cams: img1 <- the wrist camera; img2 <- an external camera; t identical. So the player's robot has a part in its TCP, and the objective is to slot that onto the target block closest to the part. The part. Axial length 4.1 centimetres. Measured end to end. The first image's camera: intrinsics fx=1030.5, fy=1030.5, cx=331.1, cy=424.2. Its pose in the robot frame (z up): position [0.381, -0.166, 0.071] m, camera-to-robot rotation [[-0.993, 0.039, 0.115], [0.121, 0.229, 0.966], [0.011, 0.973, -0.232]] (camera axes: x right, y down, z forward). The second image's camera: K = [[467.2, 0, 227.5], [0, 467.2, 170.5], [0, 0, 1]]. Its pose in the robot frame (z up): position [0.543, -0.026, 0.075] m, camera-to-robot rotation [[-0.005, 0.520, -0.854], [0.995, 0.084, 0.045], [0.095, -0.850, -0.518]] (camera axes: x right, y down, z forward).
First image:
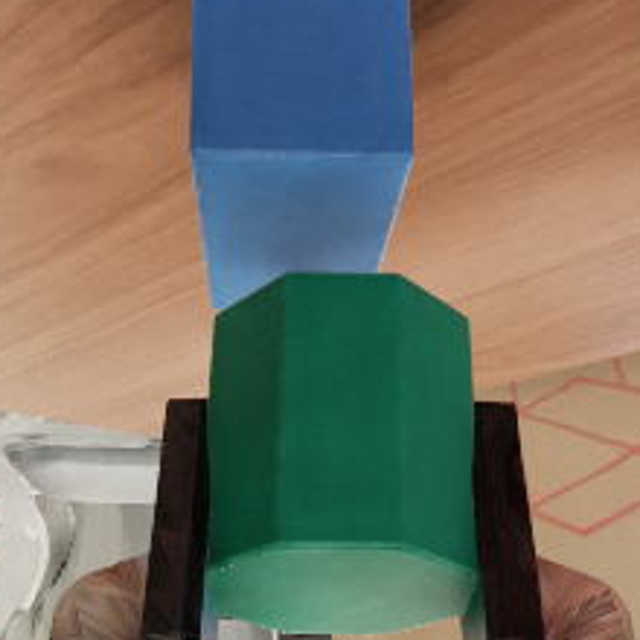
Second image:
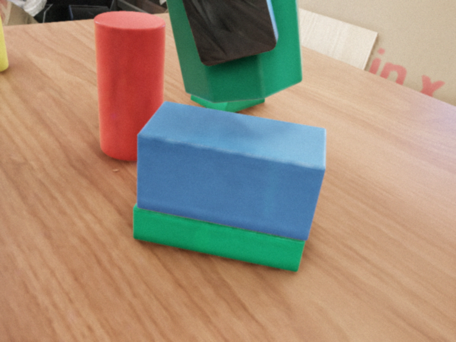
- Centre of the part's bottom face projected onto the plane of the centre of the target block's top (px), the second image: (240, 121)
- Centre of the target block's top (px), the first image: (295, 248)
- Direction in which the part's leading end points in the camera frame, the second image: [0.15, 0.85, 0.50]
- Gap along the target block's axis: 15.4 mm
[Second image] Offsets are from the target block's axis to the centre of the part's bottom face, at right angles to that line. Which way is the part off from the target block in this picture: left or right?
right
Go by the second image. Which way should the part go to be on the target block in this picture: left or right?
left
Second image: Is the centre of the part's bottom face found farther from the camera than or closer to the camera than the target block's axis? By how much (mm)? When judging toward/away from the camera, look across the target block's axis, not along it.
Farther, 6.9 mm
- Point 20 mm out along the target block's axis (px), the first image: (296, 370)
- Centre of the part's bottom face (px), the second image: (245, 79)
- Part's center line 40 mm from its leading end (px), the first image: (341, 593)
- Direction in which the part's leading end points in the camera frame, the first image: [0.00, -0.89, 0.46]
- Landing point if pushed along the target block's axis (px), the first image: (339, 248)
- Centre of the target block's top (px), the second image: (237, 130)
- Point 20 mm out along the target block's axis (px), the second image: (243, 72)
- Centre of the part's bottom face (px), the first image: (341, 342)
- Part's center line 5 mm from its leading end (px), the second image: (243, 64)
